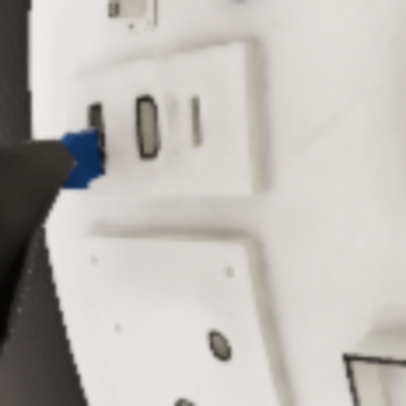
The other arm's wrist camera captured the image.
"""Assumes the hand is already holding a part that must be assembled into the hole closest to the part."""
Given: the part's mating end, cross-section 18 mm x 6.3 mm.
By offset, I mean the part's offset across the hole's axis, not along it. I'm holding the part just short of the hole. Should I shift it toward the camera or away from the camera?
I should shift it away from the camera.
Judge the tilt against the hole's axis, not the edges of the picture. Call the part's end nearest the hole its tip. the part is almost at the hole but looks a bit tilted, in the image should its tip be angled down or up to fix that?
its tip should be angled down.
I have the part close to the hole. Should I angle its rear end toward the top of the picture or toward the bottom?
Top
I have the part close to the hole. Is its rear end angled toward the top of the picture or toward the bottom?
Bottom
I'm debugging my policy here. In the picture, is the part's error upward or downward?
Downward
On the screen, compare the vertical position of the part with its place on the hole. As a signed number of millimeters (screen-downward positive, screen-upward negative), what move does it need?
-6.2 mm
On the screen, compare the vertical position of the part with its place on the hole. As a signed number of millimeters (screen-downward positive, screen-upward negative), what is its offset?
+6.2 mm
